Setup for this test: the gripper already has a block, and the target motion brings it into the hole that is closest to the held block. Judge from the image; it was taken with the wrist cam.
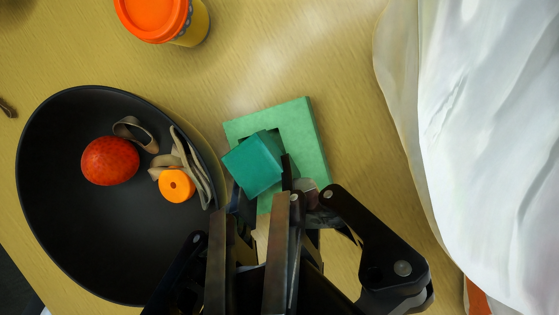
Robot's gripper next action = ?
Roll the block 18° clockwise, as seen from its back end. Then push it straight in.
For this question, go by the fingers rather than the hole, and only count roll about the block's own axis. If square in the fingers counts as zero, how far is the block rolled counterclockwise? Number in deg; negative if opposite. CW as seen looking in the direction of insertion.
12
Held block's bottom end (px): [262, 159]
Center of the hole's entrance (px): [264, 157]
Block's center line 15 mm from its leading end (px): [256, 164]
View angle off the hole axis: 20°
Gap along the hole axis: 6.4 mm
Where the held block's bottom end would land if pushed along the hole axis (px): [264, 157]
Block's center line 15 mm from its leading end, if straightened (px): [256, 164]
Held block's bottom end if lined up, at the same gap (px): [262, 158]
